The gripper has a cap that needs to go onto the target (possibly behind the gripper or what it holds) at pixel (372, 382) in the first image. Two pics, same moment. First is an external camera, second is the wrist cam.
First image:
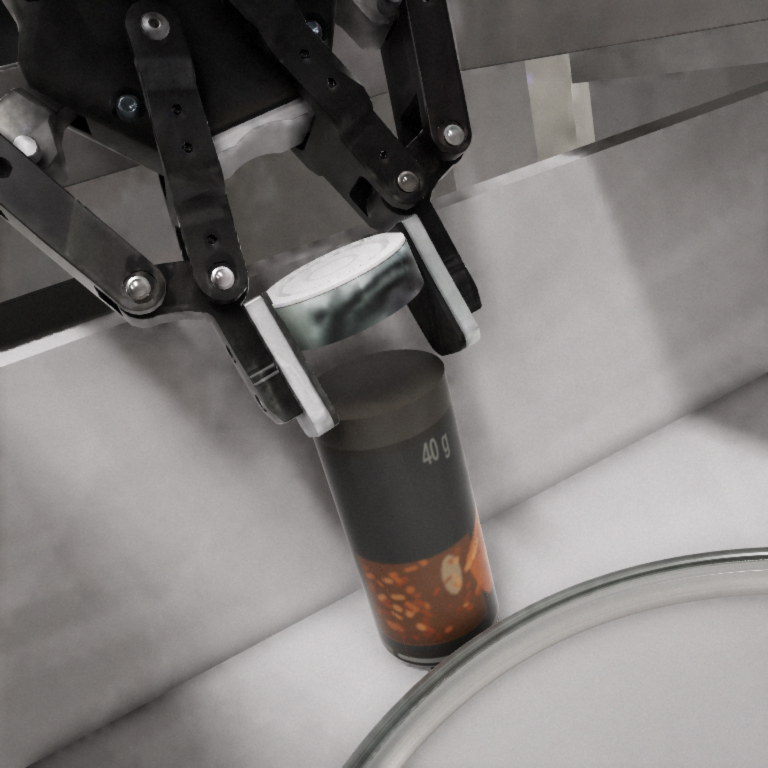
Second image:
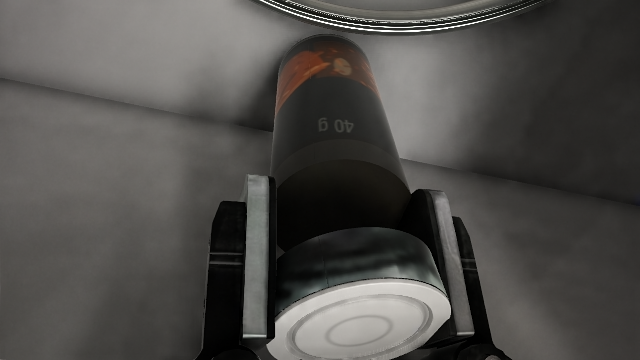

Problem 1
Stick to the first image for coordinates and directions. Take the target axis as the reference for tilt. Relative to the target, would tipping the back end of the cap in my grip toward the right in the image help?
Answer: Yes
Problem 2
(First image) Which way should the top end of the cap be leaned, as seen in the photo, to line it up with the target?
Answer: Right
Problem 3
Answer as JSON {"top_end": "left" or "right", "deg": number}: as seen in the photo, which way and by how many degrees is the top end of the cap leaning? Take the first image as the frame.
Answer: {"top_end": "left", "deg": 10}
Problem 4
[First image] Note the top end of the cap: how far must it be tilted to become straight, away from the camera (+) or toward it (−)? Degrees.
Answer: -4°
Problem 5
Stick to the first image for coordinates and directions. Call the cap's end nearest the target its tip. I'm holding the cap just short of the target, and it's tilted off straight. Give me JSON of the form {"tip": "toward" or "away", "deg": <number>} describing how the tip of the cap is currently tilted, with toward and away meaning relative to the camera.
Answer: {"tip": "toward", "deg": 4}
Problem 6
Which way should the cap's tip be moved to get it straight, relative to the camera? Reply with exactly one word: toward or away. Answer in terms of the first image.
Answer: away
